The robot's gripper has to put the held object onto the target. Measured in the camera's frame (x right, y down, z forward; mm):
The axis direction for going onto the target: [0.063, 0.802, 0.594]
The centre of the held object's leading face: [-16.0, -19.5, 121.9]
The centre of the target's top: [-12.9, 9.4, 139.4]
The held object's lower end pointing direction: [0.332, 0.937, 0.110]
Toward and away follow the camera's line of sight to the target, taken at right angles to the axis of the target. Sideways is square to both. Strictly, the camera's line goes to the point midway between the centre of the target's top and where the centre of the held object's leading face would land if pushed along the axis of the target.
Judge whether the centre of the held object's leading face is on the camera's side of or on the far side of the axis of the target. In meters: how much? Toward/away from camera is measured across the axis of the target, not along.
Far side, 0.0032 m
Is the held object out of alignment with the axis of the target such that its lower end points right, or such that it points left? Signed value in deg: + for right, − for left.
11
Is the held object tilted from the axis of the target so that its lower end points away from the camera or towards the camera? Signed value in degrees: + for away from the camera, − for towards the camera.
-31
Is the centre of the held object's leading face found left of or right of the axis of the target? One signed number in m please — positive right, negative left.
-0.0004
